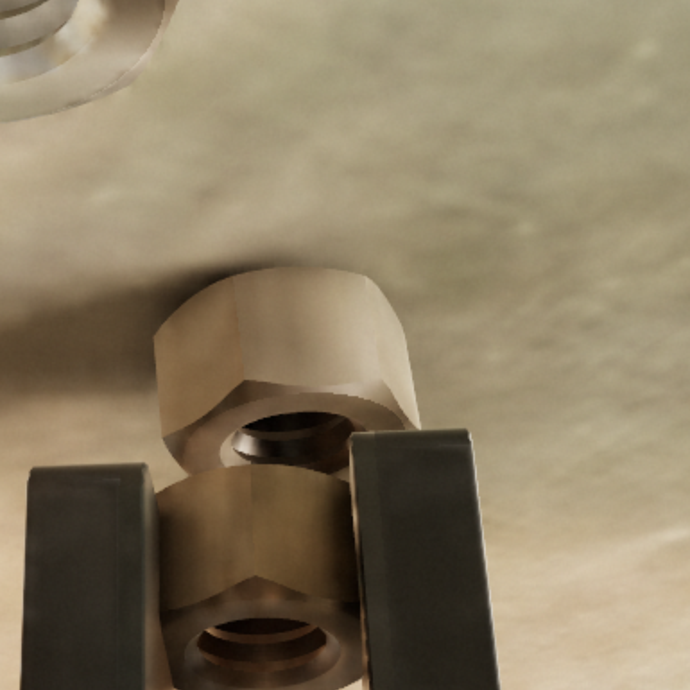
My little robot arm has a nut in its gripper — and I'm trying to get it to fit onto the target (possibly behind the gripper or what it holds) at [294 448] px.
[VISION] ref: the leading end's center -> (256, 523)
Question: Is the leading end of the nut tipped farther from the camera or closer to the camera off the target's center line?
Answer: farther
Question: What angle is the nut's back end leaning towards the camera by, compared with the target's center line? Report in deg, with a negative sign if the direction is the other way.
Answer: +5
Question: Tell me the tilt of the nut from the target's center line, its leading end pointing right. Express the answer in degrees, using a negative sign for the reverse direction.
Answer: +3
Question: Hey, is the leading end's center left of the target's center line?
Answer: yes
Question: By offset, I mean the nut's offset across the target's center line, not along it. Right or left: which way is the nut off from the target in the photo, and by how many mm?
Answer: Left, 3 mm
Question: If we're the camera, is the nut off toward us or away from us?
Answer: away from us
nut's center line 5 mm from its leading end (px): (259, 596)
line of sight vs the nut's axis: 60°
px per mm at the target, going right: 16.4
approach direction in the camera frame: [-0.07, -0.82, 0.57]
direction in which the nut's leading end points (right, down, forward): [0.00, -0.77, 0.64]
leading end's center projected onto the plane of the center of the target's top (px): (251, 477)
